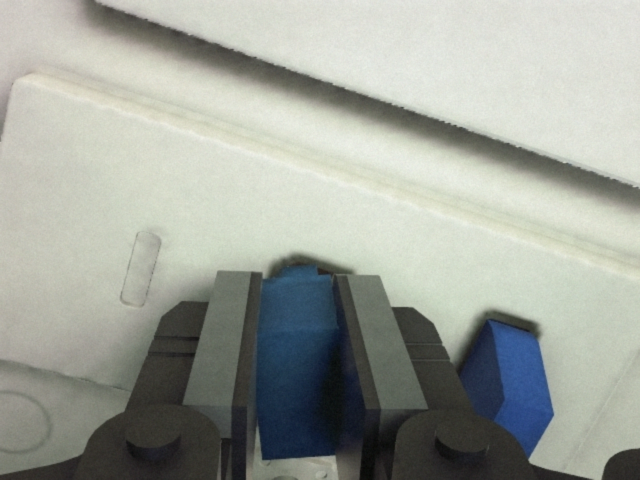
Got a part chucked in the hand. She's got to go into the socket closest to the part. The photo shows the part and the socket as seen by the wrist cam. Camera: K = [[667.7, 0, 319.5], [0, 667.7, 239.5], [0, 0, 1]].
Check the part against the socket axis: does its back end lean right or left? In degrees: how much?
0°
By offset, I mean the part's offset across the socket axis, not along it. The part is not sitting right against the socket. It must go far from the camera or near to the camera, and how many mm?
Far from the camera, by 1.8 mm.
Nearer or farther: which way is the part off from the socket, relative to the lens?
Nearer
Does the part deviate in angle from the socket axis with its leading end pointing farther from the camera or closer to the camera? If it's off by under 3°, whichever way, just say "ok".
ok
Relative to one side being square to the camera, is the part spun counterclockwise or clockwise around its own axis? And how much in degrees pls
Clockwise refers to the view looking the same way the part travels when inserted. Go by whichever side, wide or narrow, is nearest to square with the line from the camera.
counterclockwise, 2°
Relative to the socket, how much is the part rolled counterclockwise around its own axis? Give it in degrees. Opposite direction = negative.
22
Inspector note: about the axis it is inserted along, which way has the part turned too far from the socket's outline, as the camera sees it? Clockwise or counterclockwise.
counterclockwise
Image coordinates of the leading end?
(296, 309)
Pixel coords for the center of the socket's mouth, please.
(297, 316)
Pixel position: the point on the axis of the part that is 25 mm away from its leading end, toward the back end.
(298, 391)
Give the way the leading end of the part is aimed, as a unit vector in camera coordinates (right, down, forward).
[-0.05, -0.37, 0.93]
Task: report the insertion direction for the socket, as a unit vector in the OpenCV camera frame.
[-0.04, -0.38, 0.92]
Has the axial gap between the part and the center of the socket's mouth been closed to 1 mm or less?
yes
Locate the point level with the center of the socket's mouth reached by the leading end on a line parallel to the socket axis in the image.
(296, 307)
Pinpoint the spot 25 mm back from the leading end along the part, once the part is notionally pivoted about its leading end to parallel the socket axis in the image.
(298, 394)
